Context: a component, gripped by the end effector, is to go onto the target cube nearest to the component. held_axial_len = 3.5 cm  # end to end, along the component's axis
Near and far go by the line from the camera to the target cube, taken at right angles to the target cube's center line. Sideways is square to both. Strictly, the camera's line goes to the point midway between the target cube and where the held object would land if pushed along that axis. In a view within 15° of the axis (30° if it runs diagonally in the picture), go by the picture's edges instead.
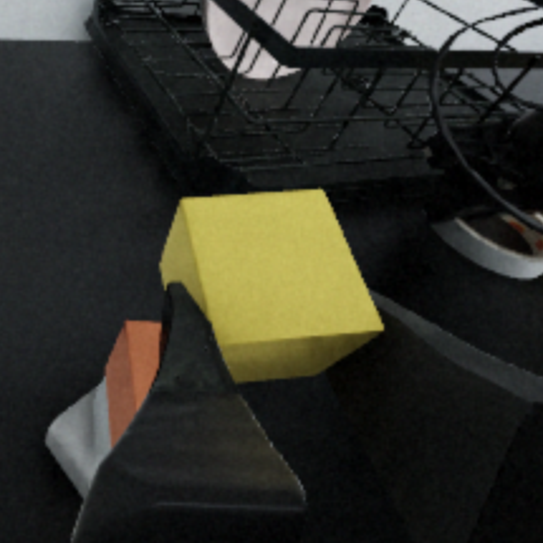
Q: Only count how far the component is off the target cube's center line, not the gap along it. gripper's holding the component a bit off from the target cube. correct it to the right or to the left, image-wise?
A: to the left
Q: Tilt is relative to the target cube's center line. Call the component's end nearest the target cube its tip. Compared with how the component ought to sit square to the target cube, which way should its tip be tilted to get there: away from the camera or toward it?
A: Toward it
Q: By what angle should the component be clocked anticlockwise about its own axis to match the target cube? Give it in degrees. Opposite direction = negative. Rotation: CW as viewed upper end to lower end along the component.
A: -4
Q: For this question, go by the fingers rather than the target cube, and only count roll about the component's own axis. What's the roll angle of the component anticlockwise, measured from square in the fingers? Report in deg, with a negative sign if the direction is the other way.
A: 7
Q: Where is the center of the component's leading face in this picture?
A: [232, 316]
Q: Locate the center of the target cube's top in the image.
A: [182, 370]
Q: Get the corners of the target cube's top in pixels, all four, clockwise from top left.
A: [124, 318], [220, 324], [248, 428], [136, 425]
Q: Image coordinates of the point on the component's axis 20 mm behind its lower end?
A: [253, 286]
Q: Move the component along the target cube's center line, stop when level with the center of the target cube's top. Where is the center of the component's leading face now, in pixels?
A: [190, 376]
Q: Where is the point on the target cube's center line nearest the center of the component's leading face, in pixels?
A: [223, 309]
